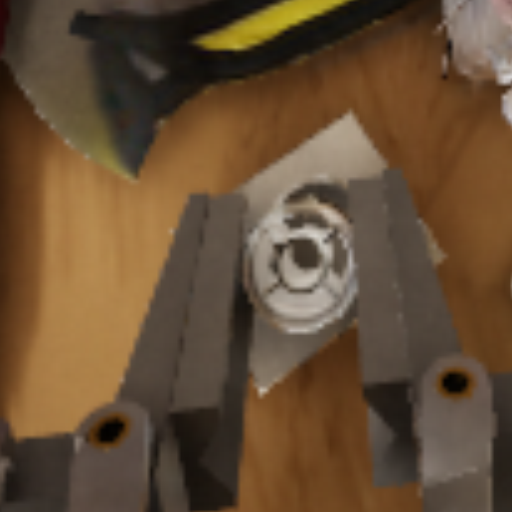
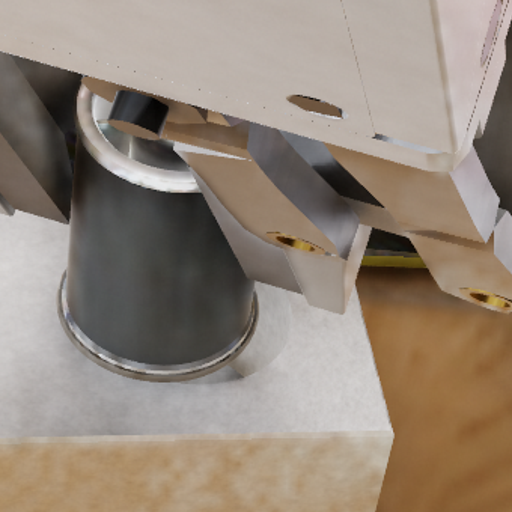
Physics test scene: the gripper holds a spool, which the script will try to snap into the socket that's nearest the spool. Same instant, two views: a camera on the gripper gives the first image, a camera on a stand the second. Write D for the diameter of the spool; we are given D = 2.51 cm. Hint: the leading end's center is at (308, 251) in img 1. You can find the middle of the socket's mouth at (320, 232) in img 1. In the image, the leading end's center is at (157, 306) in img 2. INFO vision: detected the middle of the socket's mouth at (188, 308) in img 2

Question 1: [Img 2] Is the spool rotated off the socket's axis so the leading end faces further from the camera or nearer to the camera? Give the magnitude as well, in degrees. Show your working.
If it were straight, the spool would be seen about 46° from end-on
It's seen about 43° from end-on
Its rear end leans 46 - 43 = 3° nearer to the camera, so its leading end points further from the camera
Answer: further, 3 degrees

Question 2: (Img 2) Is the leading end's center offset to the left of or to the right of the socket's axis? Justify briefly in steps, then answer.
Leading end at (157, 306), socket at (188, 308)
Gap along the axis ≈ 2.6 mm
Pushed straight in, it lands at (155, 320)
Its miss has a component of 31.0 px to the left
Scale that way ≈ 8.02 px/mm
Offset = 31.0 / 8.02 = 3.9 mm
Answer: left

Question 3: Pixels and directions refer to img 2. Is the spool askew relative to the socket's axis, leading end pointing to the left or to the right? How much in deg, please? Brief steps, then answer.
Leading end at (157, 306)
20 mm back along its center line: (170, 192)
If it were straight, that would be at (176, 186)
The difference has a component of 5.1 px to the left
At about 8.44 px/mm, that's 5.1 / 8.44 = 0.6 mm
Its rear end leans asin(0.6 / 20) = 2° that way, so its leading end points to the right
Answer: right, 2 degrees

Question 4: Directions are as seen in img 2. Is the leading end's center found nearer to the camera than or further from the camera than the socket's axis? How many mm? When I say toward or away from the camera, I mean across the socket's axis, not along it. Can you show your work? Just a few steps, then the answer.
Leading end at (157, 306), socket at (188, 308)
Gap along the axis ≈ 2.6 mm
Pushed straight in, it lands at (155, 320)
Its miss has a component of 17.1 px nearer to the camera
Scale that way ≈ 5.58 px/mm
Offset = 17.1 / 5.58 = 3.1 mm
Answer: nearer, 3.1 mm
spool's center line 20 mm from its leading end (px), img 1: (304, 259)
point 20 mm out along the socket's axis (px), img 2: (208, 190)
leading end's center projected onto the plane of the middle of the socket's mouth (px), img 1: (308, 251)
